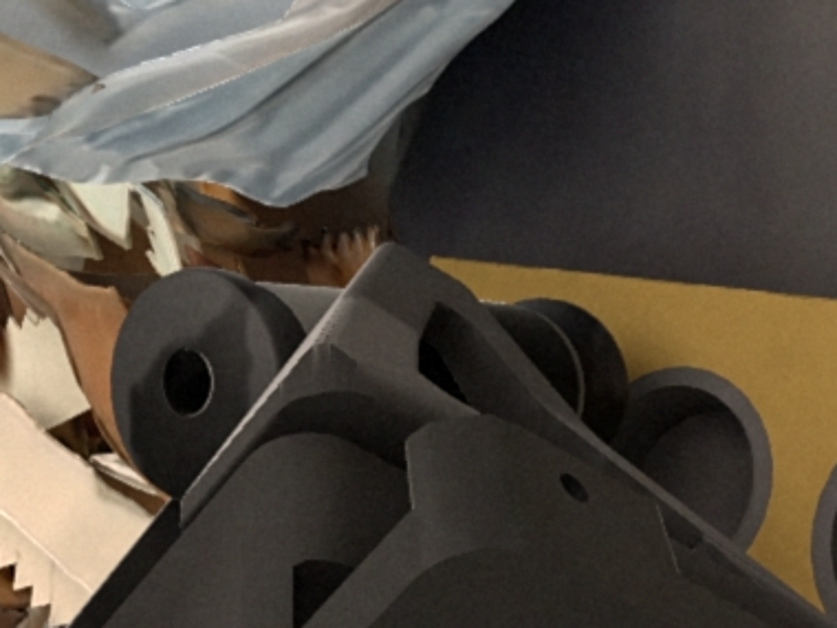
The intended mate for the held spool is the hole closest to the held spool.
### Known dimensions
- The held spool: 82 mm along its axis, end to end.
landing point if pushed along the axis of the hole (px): [609, 420]
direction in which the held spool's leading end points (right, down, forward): [0.58, 0.14, 0.80]
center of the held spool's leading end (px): [555, 390]
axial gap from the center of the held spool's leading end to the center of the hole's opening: 16.1 mm
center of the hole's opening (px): [665, 480]
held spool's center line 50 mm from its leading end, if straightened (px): [350, 274]
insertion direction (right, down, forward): [0.62, 0.43, 0.66]
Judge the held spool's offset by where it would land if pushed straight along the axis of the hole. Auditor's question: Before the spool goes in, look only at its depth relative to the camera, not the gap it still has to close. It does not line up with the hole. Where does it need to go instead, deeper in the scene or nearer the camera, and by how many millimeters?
Nearer the camera, 15.4 mm
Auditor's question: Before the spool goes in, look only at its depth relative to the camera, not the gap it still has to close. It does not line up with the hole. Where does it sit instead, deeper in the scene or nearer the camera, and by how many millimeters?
Deeper in the scene, 15.4 mm
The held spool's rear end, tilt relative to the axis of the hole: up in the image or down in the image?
down
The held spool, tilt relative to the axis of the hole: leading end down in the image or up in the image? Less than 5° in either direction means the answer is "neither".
up
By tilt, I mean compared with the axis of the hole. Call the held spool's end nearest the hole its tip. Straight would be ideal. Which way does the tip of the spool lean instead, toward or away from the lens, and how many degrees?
Away from the lens, 12°
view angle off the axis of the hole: 35°
